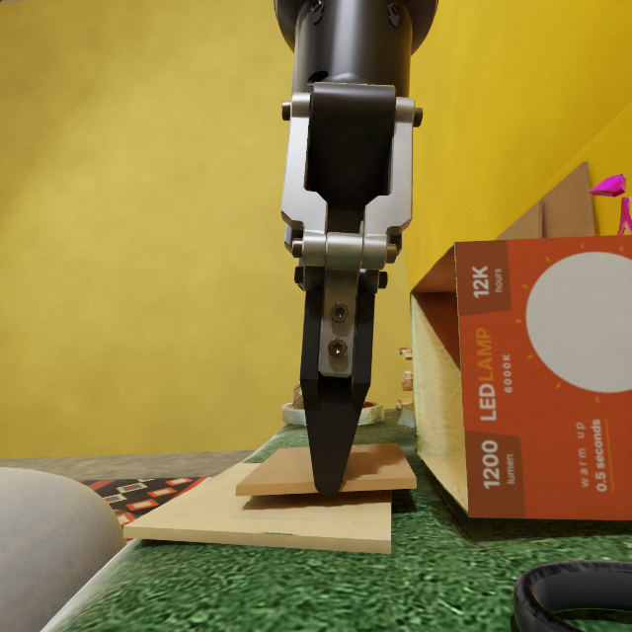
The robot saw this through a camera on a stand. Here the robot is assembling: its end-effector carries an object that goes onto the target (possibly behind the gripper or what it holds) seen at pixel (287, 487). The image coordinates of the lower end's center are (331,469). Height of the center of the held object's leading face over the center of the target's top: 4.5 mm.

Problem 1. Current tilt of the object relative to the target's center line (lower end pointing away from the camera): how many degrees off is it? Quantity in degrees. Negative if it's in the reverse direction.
0
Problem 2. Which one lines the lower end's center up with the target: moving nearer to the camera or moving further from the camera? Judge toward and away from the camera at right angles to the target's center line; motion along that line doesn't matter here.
nearer
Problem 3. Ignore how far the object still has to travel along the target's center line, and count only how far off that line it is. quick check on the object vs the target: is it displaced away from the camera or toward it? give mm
away from the camera, 2 mm
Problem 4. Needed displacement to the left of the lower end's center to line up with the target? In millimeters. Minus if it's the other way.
16
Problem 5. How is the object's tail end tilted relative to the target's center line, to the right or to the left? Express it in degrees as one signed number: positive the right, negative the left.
1
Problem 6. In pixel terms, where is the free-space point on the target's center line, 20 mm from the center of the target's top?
(284,429)
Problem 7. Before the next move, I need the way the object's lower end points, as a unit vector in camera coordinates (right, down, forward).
[0.04, 0.99, -0.14]
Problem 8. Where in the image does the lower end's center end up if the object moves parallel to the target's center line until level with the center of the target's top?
(332,482)
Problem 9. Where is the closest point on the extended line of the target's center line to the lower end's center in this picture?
(286,474)
